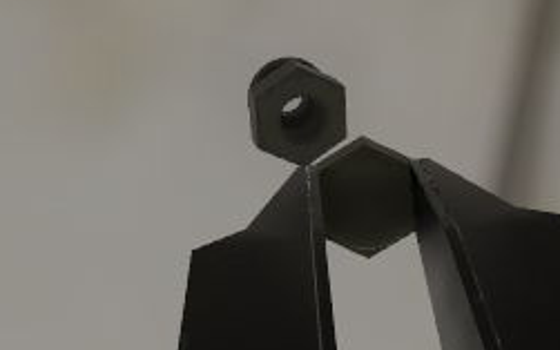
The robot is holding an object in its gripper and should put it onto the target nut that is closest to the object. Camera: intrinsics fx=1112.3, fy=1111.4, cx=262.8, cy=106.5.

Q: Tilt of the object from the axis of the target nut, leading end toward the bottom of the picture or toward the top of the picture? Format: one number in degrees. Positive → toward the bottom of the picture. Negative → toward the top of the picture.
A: -1
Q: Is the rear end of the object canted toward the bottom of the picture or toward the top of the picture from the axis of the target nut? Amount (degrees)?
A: down, 1°
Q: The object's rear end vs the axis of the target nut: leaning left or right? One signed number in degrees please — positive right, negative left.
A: -13
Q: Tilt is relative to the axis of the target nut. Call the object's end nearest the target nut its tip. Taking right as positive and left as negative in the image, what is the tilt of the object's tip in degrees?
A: 13°
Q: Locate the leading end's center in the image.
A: (363, 190)
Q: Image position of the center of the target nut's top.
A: (303, 119)
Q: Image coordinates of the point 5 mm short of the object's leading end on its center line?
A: (367, 205)
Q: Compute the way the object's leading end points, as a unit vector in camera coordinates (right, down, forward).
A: [0.00, -0.30, 0.96]
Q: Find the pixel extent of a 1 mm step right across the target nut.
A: 6.5
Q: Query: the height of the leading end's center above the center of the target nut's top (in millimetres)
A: 30 mm
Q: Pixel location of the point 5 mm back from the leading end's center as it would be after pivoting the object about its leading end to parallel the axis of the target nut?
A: (376, 204)
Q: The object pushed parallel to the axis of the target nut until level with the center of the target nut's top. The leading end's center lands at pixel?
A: (303, 120)
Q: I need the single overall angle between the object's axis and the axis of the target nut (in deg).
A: 13°
